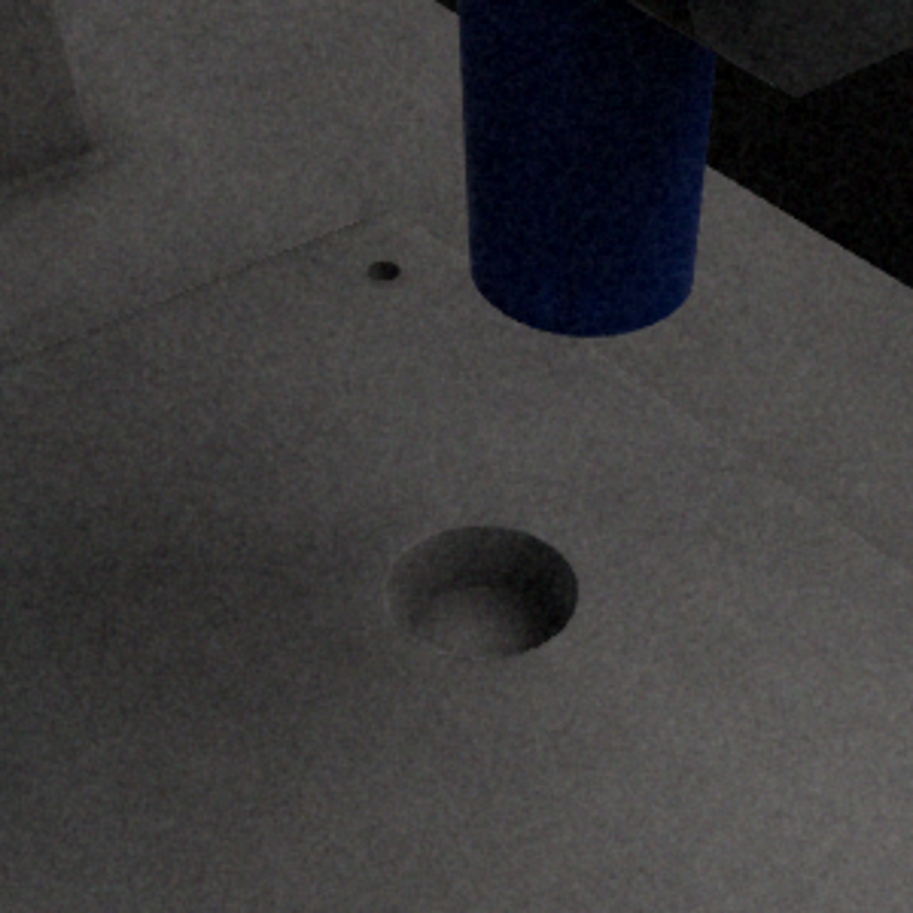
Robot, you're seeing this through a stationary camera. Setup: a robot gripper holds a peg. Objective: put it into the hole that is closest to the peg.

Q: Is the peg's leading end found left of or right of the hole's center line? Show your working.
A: Bottom at (582, 275), hole at (481, 588)
Gap along the axis ≈ 29.3 mm
Pushed straight in, it lands at (575, 590)
Its miss has a component of 93.9 px right
Scale that way ≈ 11.06 px/mm
Offset = 93.9 / 11.06 = 8.5 mm
=> right

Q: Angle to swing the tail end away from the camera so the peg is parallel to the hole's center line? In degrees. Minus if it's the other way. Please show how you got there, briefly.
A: Bottom at (582, 275)
10 mm back along its center line: (586, 126)
If it were straight, that would be at (585, 125)
The difference has a component of 0.7 px toward the camera
At about 7.79 px/mm, that's 0.7 / 7.79 = 0.1 mm
Its tail end leans asin(0.1 / 10) = 1° that way, so its bottom points away from the camera
=> 1

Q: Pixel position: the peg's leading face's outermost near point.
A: (586, 342)

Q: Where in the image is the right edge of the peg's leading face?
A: (692, 278)

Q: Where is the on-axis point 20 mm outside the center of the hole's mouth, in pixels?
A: (470, 388)

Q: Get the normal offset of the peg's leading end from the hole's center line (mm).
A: 8.5 mm
